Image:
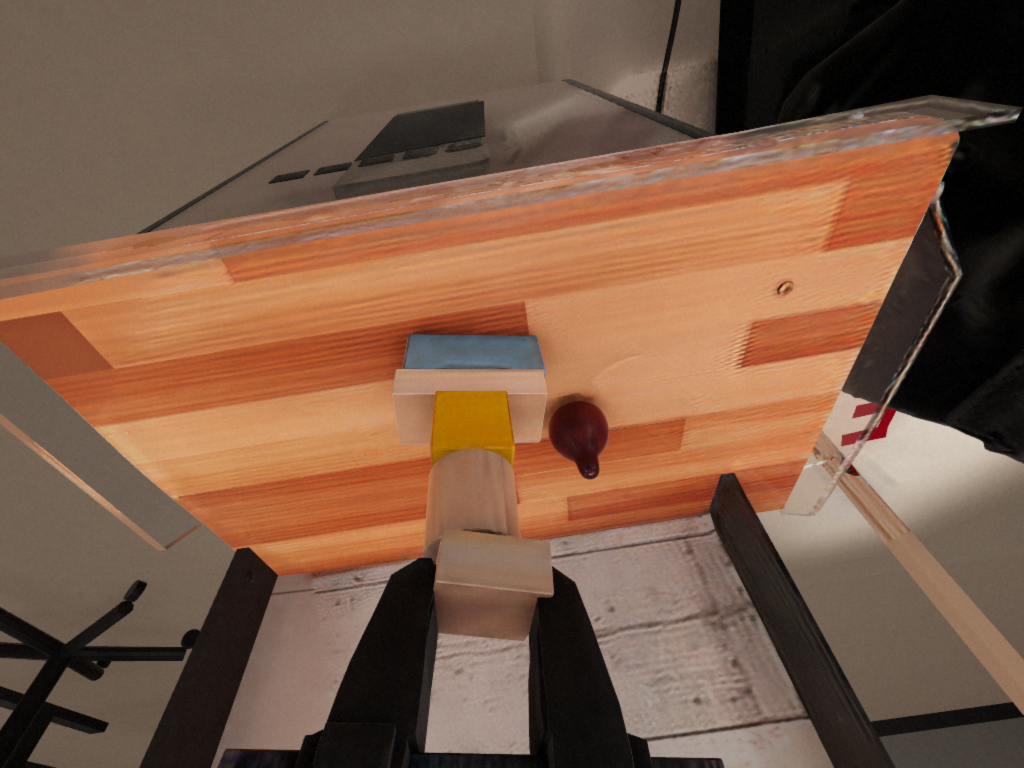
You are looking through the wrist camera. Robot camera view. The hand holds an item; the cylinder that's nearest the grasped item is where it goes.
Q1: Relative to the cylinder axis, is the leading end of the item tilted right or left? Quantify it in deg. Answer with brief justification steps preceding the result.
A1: Leading end at [487, 561]
10 mm back along its center line: [486, 596]
If it were straight, that would be at [489, 596]
The difference has a component of 3.2 px left
At about 3.7 px/mm, that's 3.2 / 3.7 = 0.9 mm
Its back end leans asin(0.9 / 10) = 5° that way, so its leading end points right
Answer: 5° right
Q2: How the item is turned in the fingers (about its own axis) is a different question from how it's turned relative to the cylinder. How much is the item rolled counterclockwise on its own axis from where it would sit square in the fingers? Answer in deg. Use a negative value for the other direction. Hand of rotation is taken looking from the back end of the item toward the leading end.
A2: -9
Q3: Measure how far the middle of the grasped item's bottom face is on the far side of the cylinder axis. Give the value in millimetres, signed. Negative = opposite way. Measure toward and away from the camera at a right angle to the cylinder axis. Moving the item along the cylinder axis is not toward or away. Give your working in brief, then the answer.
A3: Leading end at [487, 561], cylinder at [473, 557]
Gap along the axis ≈ 2.4 mm
Pushed straight on, it lands at [487, 553]
Its miss has a component of 2.8 px closer to the camera
Scale that way ≈ 1.76 px/mm
Offset = 2.8 / 1.76 = 1.6 mm
Answer: -1.6
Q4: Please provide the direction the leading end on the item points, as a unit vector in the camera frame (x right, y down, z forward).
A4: [0.00, -0.63, 0.78]
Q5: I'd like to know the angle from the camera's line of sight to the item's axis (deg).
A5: 62
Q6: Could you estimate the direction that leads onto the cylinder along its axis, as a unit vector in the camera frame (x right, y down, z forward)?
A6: [-0.08, -0.63, 0.77]
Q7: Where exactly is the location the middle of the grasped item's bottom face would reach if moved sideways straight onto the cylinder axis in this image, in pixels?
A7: [473, 565]
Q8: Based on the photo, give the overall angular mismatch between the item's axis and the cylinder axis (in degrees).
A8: 5
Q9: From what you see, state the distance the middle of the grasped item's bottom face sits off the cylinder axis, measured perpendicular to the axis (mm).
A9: 4.5
